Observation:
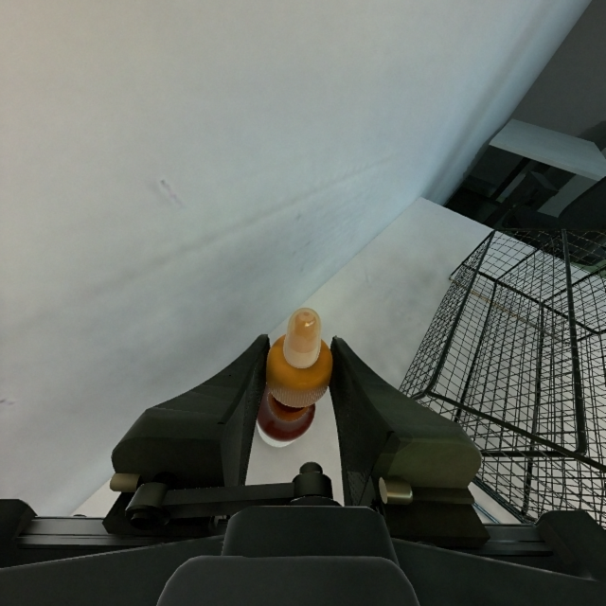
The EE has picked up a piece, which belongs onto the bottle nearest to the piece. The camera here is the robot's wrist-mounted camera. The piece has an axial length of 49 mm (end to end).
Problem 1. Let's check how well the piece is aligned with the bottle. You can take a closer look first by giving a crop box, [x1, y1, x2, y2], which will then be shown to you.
[210, 260, 380, 430]
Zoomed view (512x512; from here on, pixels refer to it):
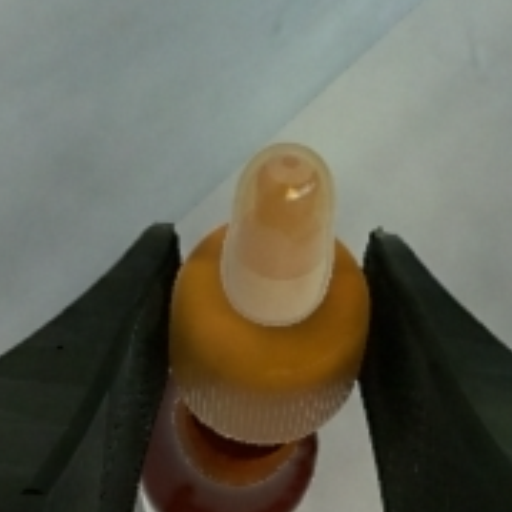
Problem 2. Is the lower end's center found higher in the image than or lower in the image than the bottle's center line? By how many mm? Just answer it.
0 mm
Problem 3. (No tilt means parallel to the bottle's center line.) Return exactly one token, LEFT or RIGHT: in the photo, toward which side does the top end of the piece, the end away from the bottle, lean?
LEFT
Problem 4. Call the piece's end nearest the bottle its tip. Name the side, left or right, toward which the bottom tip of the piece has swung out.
right
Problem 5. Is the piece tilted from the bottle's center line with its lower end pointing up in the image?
No
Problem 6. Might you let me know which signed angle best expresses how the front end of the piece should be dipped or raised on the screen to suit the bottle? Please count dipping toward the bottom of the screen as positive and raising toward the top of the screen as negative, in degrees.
-9°
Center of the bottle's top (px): (247,395)
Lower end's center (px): (265,345)
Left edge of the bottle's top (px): (188,393)
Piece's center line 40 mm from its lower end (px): (281,197)
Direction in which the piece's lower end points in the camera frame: [-0.07, 0.71, 0.70]
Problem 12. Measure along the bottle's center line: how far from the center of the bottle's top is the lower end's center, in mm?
Unclear from nearly end-on: about 23 to 38 mm. A side view would help.
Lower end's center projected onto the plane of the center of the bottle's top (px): (247,394)
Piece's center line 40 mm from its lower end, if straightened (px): (303,239)
